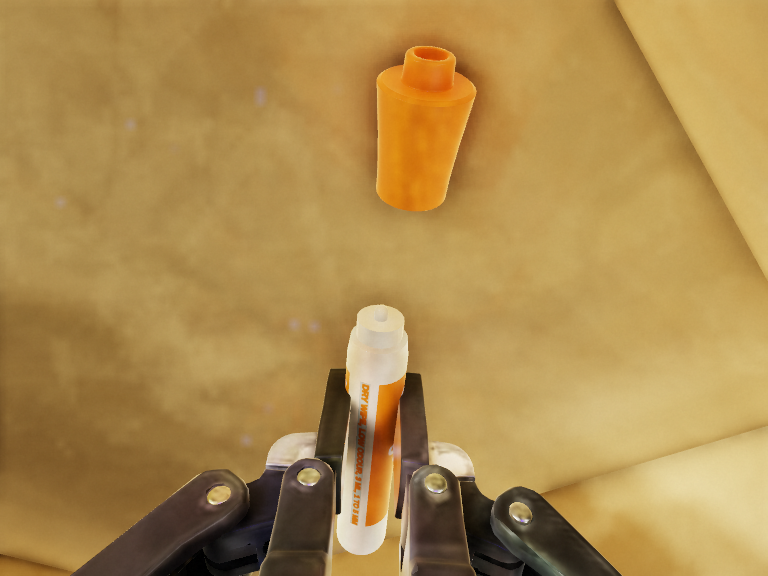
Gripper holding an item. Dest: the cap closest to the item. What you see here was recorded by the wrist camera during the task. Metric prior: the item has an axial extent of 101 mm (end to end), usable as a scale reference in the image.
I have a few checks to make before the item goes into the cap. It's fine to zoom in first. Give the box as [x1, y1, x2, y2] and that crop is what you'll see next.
[240, 0, 610, 370]
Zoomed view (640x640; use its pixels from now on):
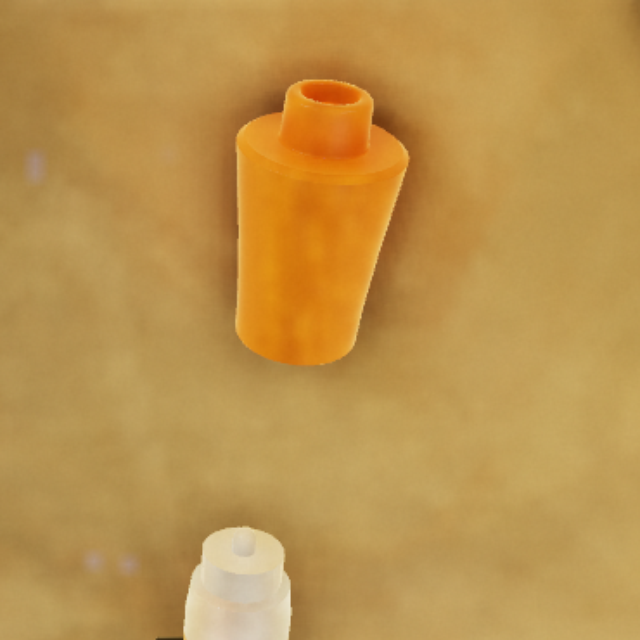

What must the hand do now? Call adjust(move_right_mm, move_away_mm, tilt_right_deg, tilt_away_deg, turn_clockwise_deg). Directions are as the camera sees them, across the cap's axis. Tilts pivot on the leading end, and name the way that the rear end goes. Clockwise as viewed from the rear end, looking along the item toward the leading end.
adjust(3.2, 4.6, -2, 13, 0)

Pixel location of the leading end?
[245, 528]

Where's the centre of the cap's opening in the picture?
[295, 330]

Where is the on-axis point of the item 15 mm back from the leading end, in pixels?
[238, 606]

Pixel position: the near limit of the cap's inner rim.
[292, 361]

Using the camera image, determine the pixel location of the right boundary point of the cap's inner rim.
[350, 337]

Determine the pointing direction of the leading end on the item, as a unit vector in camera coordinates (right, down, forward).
[0.08, -0.85, -0.52]

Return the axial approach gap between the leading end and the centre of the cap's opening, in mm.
32.9

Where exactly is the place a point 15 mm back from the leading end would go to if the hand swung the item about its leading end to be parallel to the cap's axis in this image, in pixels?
[237, 591]

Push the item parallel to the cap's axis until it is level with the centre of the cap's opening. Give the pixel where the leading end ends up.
[268, 347]
